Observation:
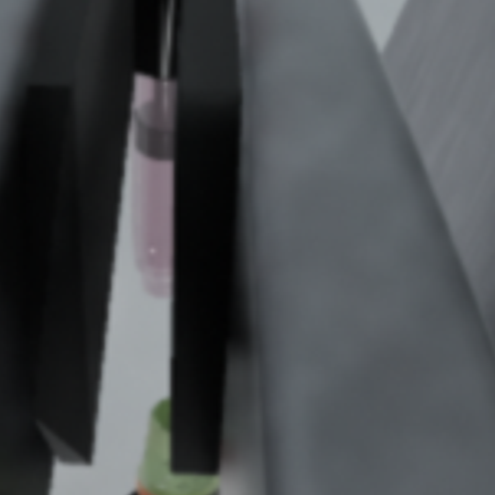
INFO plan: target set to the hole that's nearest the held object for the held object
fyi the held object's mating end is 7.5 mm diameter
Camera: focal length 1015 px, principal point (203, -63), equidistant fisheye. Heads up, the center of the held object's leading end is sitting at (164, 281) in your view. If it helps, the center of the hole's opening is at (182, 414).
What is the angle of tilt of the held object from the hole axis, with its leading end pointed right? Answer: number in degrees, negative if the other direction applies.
+1

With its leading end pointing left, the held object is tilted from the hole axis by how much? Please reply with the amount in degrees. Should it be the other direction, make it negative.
-1

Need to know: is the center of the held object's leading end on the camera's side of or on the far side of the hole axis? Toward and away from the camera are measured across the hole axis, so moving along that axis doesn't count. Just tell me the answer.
Camera's side

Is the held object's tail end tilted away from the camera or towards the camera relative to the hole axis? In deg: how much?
11° towards

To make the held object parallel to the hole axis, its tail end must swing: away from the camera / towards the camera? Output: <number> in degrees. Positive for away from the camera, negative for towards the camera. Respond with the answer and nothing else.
+11

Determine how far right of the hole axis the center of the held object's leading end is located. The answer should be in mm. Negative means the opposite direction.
-3.0

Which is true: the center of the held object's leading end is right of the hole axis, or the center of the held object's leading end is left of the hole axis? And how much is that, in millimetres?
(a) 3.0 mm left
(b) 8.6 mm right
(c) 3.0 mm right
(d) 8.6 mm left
a
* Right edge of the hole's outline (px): (212, 415)
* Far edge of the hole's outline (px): (183, 397)
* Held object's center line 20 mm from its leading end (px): (165, 139)
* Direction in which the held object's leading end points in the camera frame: [-0.03, 0.92, 0.40]
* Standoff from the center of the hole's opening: 20.7 mm
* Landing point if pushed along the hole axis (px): (158, 420)
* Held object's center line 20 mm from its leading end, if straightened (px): (171, 121)
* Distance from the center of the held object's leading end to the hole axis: 3.3 mm
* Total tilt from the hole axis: 12°
